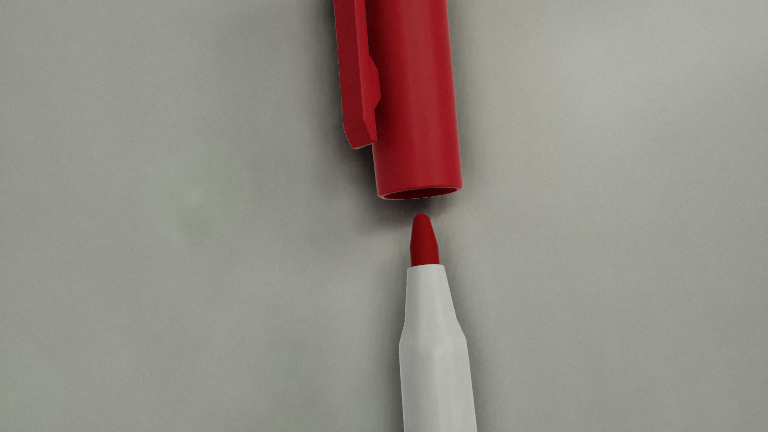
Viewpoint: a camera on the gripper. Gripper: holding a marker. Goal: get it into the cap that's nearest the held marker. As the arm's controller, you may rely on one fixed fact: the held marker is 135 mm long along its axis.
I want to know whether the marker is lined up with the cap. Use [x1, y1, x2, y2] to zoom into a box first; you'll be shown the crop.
[270, 122, 580, 432]
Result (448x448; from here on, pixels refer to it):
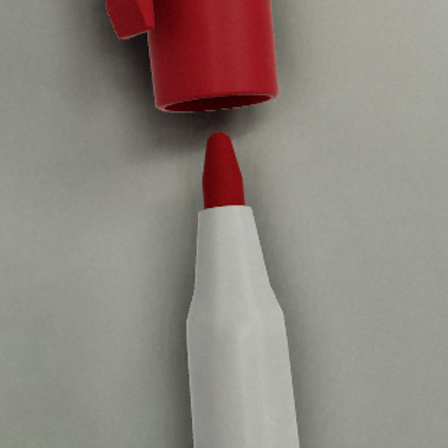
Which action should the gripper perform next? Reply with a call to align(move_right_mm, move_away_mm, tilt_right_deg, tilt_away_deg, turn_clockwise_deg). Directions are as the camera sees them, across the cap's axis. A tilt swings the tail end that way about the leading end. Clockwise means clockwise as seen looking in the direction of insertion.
align(0.2, 5.6, 1, 7, 0)
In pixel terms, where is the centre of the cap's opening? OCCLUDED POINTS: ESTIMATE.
(217, 103)
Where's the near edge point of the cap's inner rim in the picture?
(216, 96)
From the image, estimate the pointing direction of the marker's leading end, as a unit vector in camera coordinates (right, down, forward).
[-0.08, -0.97, 0.22]
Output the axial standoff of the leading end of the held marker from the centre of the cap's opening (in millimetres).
3.0 mm
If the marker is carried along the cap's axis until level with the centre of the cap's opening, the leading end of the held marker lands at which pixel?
(214, 95)
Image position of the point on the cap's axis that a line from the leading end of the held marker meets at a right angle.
(221, 137)
